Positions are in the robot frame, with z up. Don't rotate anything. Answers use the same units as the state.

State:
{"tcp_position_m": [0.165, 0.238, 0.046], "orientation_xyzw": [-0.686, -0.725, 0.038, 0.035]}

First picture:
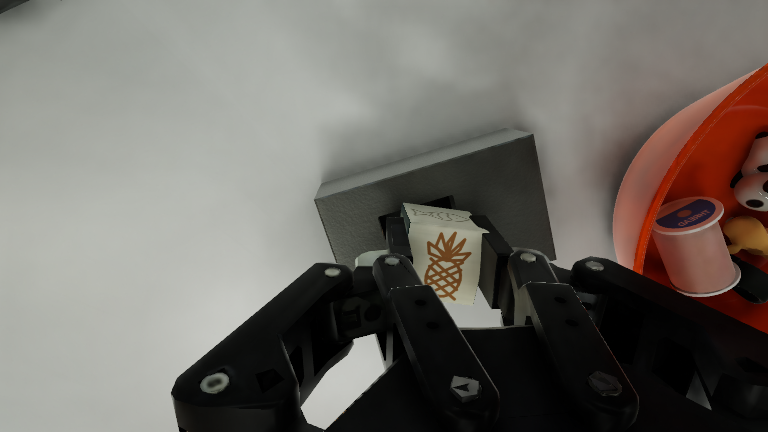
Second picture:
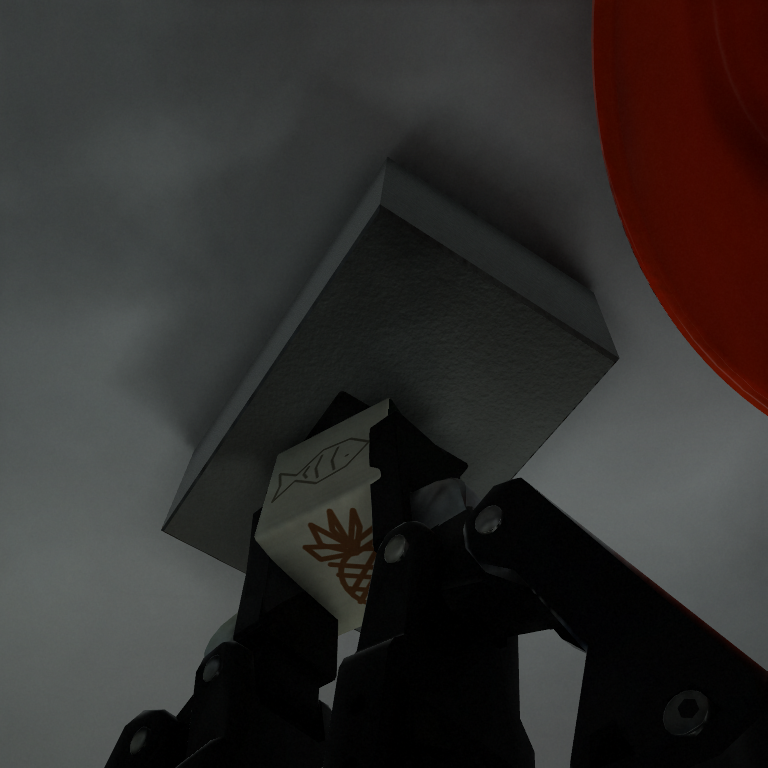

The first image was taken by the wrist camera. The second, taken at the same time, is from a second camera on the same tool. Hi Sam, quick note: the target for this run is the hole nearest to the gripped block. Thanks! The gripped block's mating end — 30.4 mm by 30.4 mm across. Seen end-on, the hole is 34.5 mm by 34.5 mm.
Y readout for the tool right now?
0.238 m

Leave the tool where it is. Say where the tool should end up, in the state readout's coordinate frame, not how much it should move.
[0.165, 0.238, 0.046]
